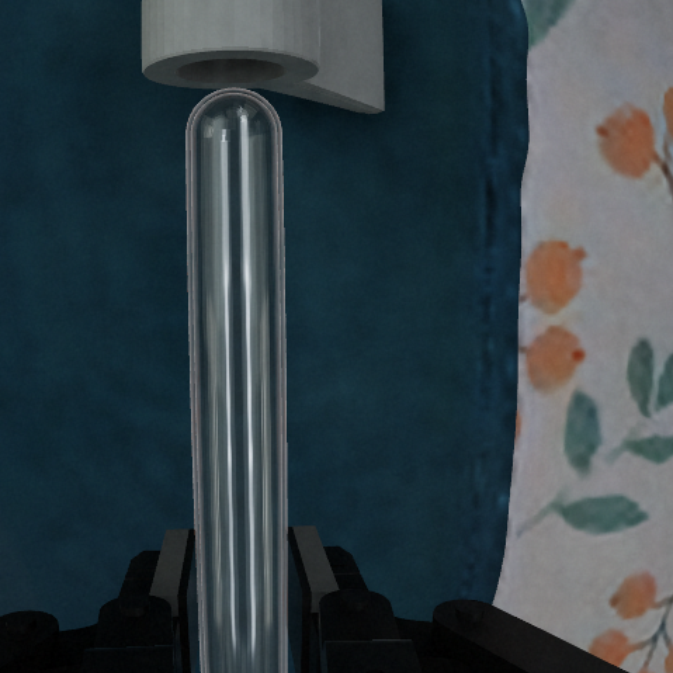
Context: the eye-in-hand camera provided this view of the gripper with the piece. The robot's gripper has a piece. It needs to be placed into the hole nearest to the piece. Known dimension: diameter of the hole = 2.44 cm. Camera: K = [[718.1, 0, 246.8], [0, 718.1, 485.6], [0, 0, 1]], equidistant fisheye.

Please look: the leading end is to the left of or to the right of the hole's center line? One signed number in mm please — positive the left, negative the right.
-0.4
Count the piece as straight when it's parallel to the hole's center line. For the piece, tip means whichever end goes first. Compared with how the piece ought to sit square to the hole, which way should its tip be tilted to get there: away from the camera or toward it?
Toward it
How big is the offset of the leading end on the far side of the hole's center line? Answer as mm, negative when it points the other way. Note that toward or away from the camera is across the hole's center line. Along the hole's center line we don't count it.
-8.0
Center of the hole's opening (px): (231, 71)
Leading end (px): (233, 90)
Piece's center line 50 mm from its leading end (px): (237, 325)
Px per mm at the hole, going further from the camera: 1.0
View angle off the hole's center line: 77 degrees
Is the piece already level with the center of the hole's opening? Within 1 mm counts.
No
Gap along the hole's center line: 6.1 mm
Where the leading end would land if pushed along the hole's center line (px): (232, 63)
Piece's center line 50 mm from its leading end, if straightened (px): (236, 323)
